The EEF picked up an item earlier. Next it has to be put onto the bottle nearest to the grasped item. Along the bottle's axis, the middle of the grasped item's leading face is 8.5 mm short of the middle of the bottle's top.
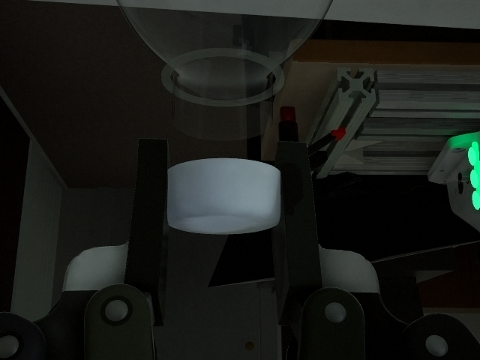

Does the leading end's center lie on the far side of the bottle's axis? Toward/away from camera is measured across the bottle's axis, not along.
yes
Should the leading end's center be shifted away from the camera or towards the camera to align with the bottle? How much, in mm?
towards, 12.3 mm
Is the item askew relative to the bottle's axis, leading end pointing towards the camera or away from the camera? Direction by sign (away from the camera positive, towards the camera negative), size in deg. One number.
-1
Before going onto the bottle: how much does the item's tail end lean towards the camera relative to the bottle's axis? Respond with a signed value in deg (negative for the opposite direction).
-1
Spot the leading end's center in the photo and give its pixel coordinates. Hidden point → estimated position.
(223, 176)
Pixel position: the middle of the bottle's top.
(222, 123)
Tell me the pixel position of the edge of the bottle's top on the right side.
(273, 123)
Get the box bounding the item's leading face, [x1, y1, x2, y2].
[162, 157, 282, 191]
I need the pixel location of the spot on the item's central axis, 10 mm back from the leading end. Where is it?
(223, 217)
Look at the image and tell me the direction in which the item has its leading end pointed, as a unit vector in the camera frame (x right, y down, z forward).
[-0.01, -0.96, 0.28]
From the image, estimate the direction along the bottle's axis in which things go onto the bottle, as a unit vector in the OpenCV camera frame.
[0.00, -0.96, 0.29]
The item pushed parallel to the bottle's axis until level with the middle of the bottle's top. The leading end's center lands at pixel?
(223, 142)
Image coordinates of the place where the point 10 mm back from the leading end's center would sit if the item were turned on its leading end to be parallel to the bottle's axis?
(222, 217)
